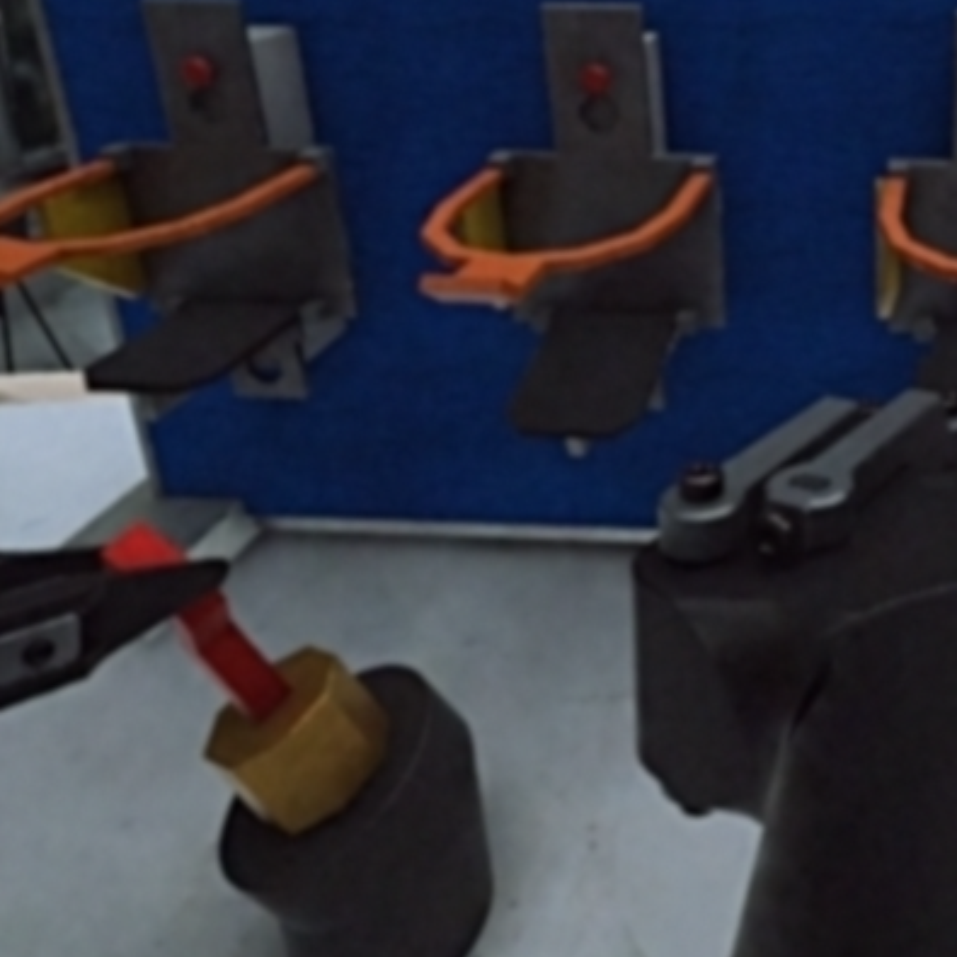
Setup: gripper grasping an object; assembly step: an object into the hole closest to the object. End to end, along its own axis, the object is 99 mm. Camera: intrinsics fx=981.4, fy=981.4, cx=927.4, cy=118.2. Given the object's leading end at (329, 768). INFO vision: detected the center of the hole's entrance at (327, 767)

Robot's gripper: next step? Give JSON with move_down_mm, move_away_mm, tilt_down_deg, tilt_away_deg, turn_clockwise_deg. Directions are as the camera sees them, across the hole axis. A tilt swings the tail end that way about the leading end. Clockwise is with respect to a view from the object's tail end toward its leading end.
{"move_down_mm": 0.1, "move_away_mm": 3.6, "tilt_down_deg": 4, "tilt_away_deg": -1, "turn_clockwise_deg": 0}

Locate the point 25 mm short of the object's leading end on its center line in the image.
(282, 716)

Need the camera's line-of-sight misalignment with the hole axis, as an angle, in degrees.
51

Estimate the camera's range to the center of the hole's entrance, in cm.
39.0 cm

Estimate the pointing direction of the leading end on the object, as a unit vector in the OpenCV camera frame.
[0.27, 0.86, 0.42]

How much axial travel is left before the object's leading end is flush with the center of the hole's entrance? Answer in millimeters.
1.8 mm

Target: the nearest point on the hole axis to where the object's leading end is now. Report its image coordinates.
(323, 763)

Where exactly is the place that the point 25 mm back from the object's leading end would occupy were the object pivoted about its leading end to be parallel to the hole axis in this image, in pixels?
(277, 722)

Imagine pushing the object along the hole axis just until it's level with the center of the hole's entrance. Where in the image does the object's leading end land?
(333, 771)
